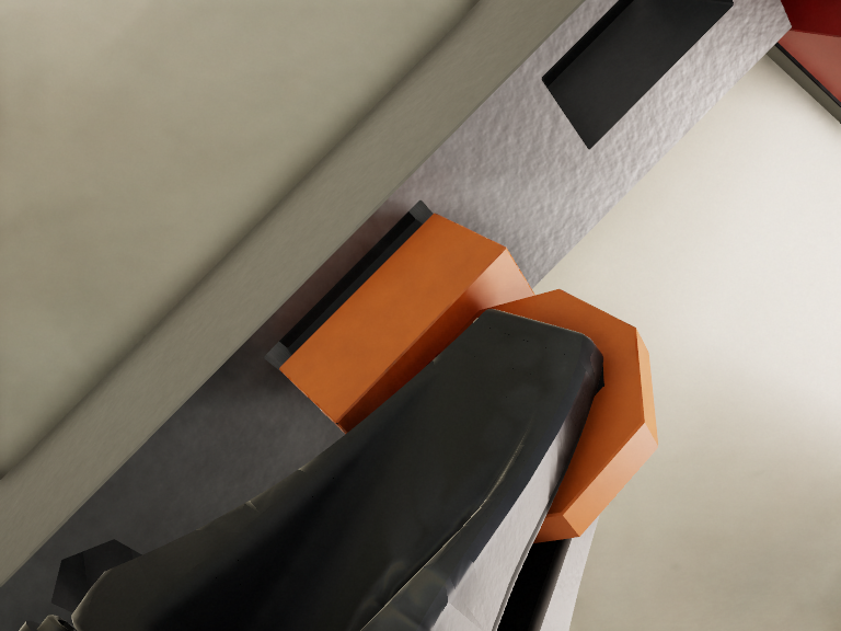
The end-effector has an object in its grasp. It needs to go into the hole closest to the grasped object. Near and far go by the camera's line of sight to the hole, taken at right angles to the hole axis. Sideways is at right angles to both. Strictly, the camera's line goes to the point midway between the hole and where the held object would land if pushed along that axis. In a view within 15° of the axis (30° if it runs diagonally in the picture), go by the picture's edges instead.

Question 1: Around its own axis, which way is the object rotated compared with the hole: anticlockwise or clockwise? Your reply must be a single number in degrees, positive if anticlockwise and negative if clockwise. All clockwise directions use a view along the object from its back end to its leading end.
-5
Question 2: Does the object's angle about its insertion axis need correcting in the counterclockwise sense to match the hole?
Yes.
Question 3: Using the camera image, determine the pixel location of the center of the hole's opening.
(373, 308)
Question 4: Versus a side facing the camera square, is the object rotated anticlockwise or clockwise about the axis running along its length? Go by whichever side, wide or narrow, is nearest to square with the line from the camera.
clockwise
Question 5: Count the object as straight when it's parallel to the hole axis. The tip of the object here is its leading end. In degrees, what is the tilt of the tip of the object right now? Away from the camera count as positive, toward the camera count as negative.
-6°
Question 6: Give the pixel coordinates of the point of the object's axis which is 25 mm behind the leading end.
(462, 374)
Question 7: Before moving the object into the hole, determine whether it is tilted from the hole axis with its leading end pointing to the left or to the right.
left
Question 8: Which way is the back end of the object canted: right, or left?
It's canted right.
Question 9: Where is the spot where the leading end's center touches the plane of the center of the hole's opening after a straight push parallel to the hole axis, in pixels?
(373, 309)
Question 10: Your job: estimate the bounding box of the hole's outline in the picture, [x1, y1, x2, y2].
[263, 199, 476, 412]
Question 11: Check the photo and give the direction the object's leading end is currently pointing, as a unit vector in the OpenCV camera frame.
[-0.55, -0.36, 0.75]
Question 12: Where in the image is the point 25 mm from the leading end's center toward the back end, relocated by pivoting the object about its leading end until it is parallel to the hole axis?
(440, 378)
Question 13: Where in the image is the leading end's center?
(382, 318)
